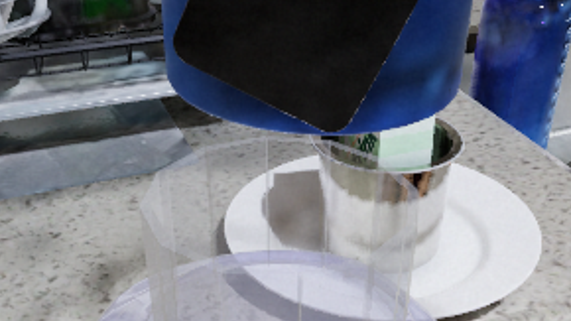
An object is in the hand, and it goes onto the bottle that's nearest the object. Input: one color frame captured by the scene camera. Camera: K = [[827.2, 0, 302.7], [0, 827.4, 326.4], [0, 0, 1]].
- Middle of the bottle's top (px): (281, 197)
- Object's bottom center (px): (313, 79)
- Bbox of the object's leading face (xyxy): [167, 33, 457, 141]
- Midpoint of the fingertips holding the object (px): (272, 41)
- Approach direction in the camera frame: [-0.02, 0.78, 0.63]
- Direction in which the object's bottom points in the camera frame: [-0.03, 0.79, 0.61]
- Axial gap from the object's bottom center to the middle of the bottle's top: 7 mm
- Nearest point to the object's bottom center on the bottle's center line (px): (282, 148)
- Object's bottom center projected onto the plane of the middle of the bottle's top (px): (312, 125)

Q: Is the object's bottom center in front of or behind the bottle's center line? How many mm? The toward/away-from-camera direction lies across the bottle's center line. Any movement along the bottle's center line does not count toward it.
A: Behind, 22 mm

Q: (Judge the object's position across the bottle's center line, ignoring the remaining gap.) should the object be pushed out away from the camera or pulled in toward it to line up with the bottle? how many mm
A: pulled in toward the camera, 22 mm

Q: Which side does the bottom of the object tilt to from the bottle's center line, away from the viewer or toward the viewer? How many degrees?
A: Toward, 1 degree
